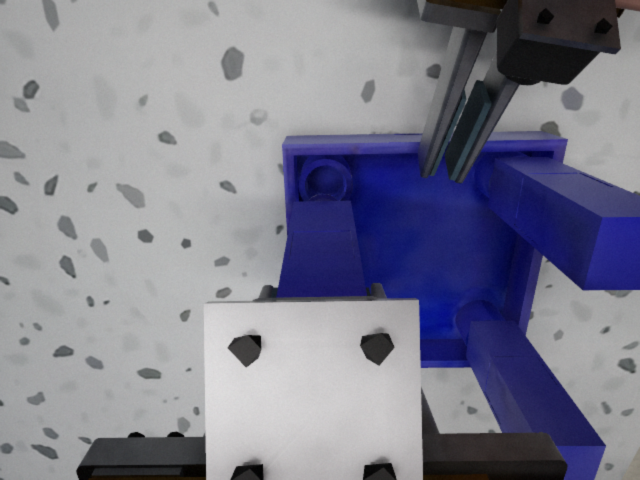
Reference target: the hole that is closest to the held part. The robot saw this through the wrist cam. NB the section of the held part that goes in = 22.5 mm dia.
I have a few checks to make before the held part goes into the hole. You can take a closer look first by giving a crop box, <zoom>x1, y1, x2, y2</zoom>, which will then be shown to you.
<zoom>230, 140, 380, 290</zoom>
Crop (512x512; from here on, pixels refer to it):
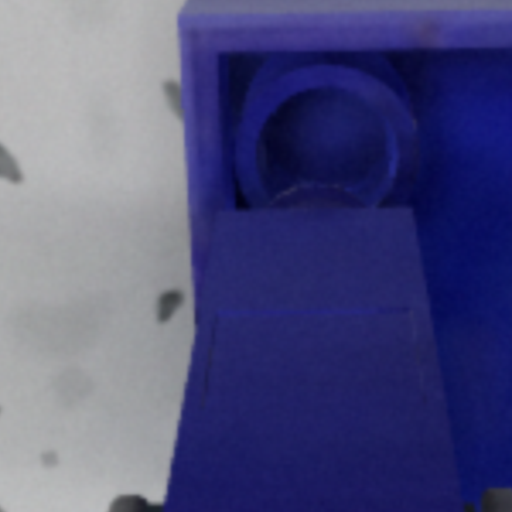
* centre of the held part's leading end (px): [317, 237]
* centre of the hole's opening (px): [326, 157]
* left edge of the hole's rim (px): [255, 156]
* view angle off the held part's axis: 22°
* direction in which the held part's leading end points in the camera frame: [0.01, -0.44, 0.90]
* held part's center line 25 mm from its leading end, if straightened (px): [315, 289]
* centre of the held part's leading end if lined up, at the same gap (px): [326, 170]
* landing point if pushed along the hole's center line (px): [317, 222]
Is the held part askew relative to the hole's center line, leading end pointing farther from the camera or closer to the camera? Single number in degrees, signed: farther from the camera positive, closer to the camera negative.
-3
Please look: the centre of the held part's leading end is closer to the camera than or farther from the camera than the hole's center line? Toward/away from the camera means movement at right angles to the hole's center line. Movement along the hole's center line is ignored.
farther
